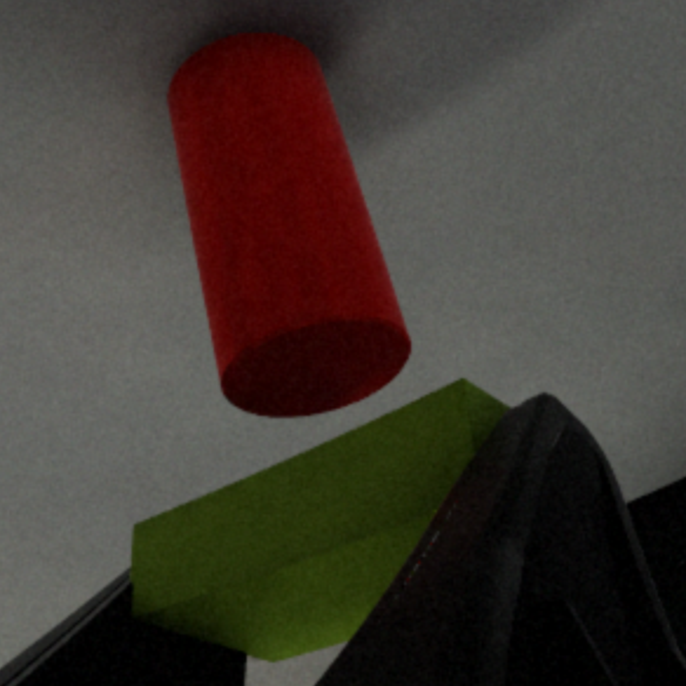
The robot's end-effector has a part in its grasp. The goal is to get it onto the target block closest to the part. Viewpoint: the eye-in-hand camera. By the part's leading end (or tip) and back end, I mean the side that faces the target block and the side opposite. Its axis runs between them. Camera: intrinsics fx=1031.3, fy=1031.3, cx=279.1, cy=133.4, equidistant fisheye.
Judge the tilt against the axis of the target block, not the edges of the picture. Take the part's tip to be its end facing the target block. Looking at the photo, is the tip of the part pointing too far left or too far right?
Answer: It's pointing too far right.
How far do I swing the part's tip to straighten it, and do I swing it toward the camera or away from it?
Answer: 5°, toward the camera
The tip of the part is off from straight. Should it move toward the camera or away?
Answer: toward
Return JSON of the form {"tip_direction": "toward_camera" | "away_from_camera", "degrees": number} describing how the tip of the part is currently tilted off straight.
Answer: {"tip_direction": "away_from_camera", "degrees": 5}
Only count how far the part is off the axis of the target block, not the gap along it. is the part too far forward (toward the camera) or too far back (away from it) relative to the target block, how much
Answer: too far back, 2 mm
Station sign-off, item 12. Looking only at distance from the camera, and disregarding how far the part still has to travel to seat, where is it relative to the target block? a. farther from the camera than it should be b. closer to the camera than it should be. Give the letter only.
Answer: a
